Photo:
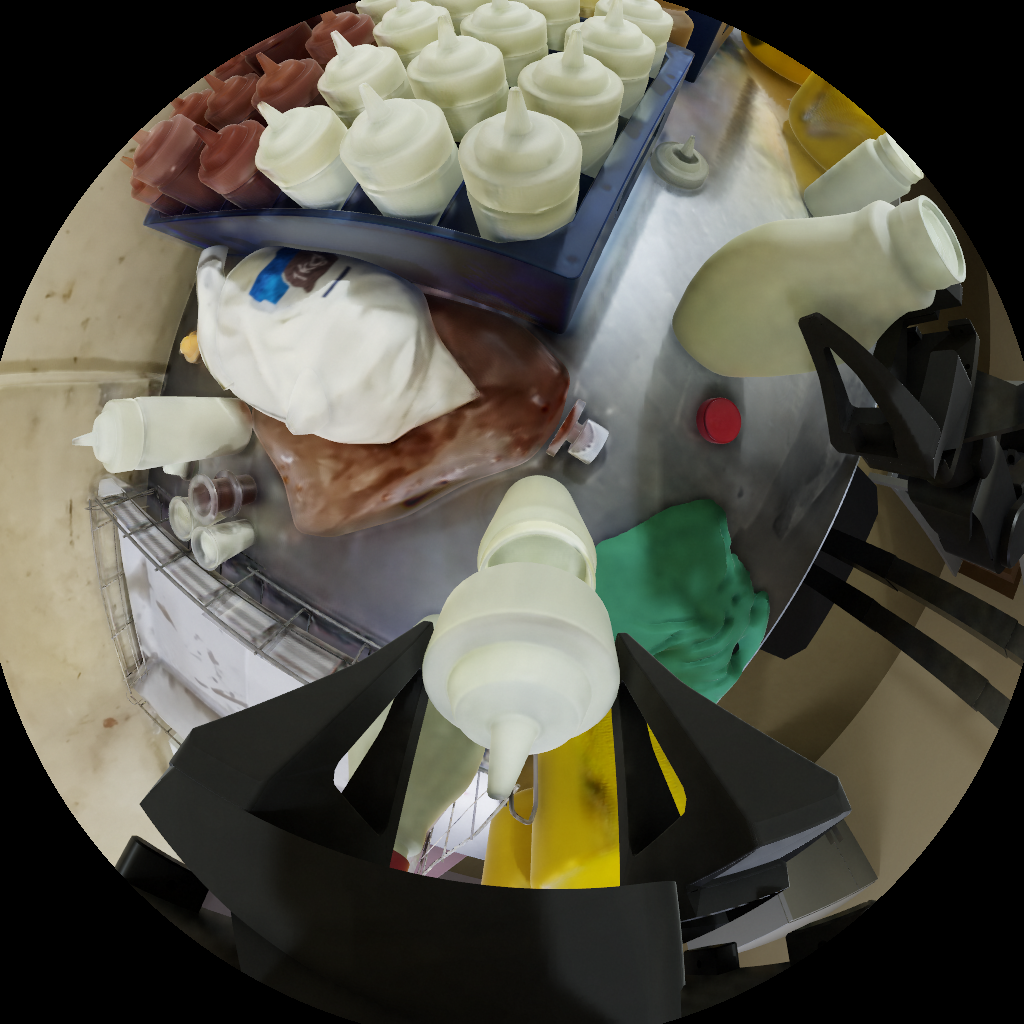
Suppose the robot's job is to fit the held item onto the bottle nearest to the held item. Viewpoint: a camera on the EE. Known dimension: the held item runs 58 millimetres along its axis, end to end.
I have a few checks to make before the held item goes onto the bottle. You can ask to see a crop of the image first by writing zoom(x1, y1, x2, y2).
zoom(200, 520, 690, 1010)
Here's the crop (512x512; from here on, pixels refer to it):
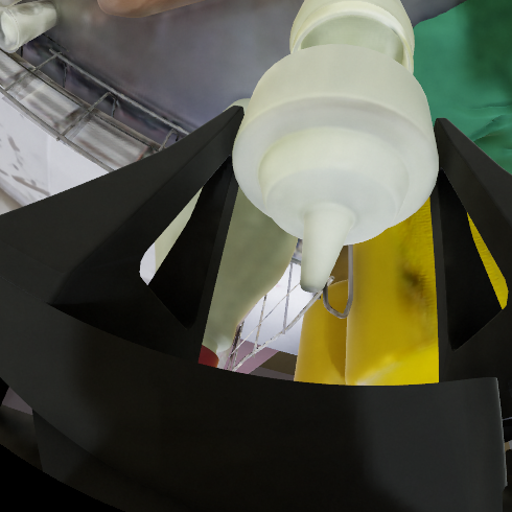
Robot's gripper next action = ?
Swing the held item's tail end 6.7° toward the camera, pivoting on its leading end. Move the held item 3.4 mm right. Then push it straight on.
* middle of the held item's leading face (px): x=339, y=123
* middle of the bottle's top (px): x=351, y=71
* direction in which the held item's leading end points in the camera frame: [0.08, -0.33, 0.94]
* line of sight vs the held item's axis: 38.8°
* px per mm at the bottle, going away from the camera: 2.3
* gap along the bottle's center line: 39.8 mm
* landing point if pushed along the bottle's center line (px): x=343, y=69
